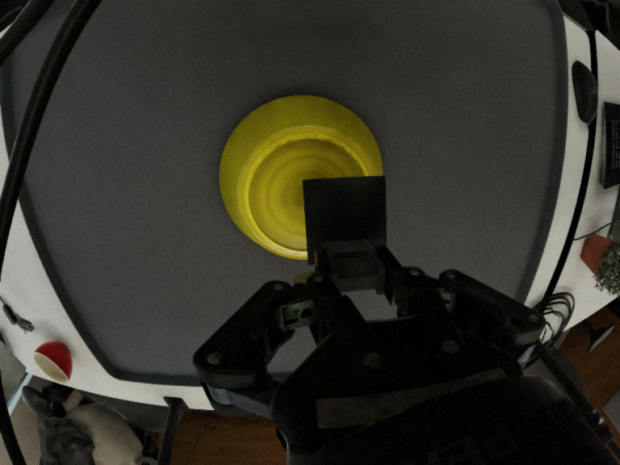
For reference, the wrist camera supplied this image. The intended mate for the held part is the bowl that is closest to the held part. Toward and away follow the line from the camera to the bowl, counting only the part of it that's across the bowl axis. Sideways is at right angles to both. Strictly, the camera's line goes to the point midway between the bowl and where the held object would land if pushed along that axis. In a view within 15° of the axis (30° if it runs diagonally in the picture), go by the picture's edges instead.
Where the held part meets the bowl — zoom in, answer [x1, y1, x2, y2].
[150, 100, 490, 440]
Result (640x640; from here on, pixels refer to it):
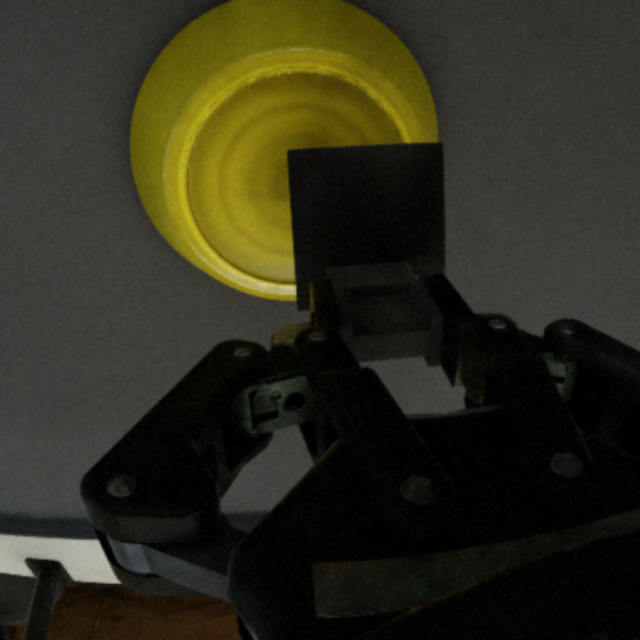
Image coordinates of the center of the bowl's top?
[299, 183]
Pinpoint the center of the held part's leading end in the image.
[368, 224]
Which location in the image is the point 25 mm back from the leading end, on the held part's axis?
[379, 244]
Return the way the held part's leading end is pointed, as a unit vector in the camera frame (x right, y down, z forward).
[-0.03, -0.31, 0.95]
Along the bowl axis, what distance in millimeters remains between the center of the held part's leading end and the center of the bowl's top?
40 mm
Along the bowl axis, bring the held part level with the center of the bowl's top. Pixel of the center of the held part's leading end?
[348, 191]
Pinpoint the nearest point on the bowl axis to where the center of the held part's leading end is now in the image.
[309, 216]
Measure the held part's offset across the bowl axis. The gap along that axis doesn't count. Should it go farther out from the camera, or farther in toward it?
Farther in toward the camera, 13 mm.
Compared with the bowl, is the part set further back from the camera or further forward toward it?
Further back
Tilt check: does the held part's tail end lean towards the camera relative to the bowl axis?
yes
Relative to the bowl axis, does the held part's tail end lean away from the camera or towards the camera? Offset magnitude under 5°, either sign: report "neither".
towards
